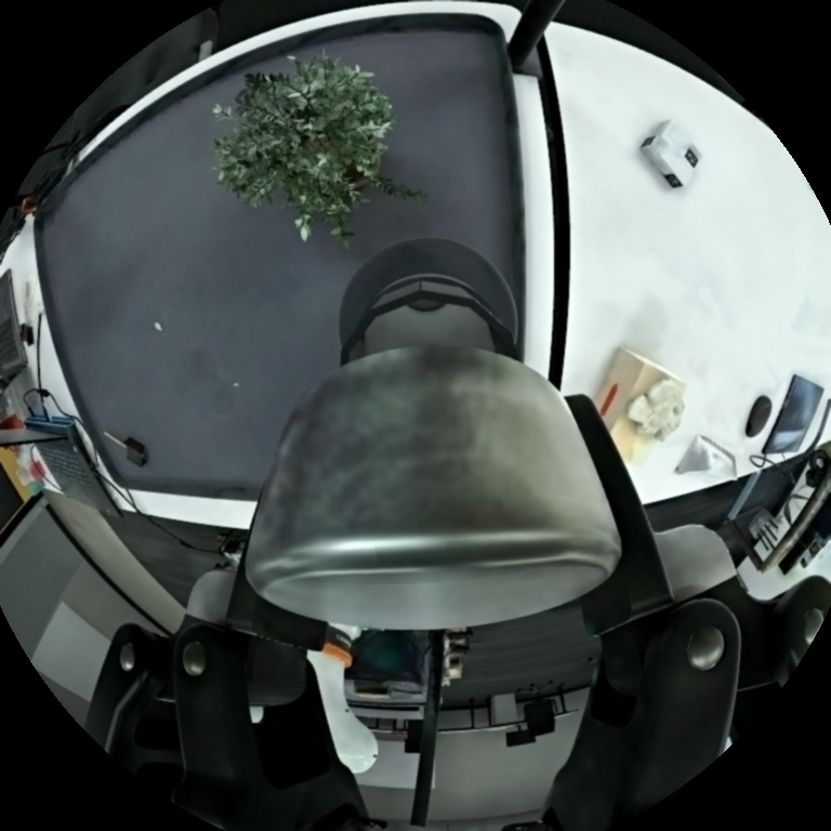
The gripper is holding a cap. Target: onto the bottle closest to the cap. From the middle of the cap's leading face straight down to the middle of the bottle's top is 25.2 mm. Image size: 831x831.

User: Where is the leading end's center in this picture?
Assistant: (429, 469)

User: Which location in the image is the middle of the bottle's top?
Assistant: (430, 385)

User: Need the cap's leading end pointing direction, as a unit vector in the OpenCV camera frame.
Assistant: [-0.02, -0.71, 0.70]

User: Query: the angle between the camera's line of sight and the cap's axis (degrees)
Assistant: 56°

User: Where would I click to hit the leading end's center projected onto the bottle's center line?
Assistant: (433, 449)

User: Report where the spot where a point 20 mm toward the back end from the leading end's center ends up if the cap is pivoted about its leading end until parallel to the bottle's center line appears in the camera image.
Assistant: (431, 570)

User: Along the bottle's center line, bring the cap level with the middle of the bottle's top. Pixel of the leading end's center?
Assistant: (427, 402)

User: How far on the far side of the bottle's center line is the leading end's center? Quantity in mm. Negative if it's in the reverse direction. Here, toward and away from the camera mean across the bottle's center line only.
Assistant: 4.2

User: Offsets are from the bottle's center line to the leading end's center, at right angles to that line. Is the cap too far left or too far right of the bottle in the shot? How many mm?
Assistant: Left, 0.7 mm

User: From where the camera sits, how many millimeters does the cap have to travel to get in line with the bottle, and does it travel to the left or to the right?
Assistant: 0.7 mm, to the right

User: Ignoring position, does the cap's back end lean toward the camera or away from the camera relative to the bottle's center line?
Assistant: away

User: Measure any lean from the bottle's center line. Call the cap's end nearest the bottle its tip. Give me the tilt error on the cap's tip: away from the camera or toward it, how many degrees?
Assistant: Toward the camera, 16°
